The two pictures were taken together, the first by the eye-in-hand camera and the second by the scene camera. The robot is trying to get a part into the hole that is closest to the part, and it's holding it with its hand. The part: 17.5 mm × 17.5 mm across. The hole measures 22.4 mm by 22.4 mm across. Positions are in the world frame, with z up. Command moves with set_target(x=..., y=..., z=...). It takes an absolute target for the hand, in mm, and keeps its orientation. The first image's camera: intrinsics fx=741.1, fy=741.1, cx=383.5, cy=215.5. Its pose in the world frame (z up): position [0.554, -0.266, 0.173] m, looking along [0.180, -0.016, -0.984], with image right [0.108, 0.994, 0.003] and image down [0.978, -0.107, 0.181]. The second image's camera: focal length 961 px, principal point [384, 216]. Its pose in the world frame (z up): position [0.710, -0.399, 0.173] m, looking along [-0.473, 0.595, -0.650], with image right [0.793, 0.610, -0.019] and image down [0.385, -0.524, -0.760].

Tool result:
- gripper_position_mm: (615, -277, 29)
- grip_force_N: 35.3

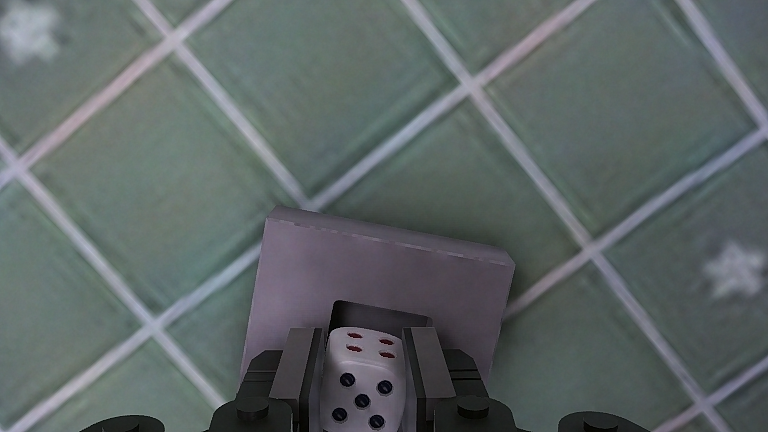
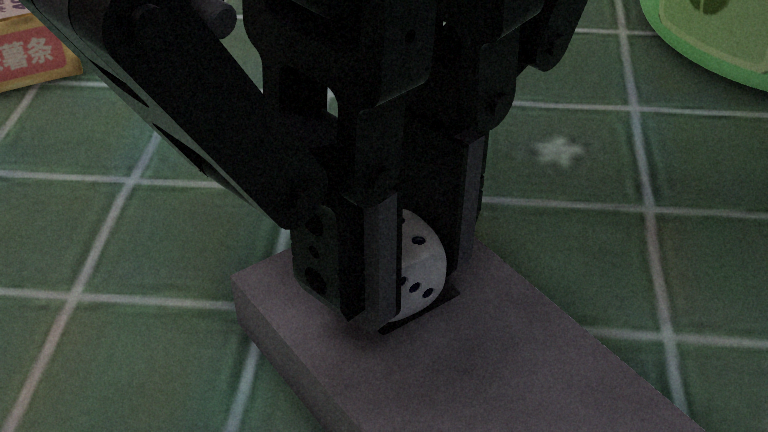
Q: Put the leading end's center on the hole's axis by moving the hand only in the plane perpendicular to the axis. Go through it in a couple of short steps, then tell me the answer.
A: Now at (615, -277, 29)
Move by (-1, 3, 0)
x: 615 - 1 = 614
y: -277 + 3 = -274
z: 29 + 0 = 29
So: set_target(x=614, y=-274, z=29)

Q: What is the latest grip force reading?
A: 35.3 N

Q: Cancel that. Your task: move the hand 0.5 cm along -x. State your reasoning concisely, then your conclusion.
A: Now at (615, -277, 29)
Move by (-5, 0, 0)
x: 615 - 5 = 610
y: -277 + 0 = -277
z: 29 + 0 = 29
So: set_target(x=610, y=-277, z=29)
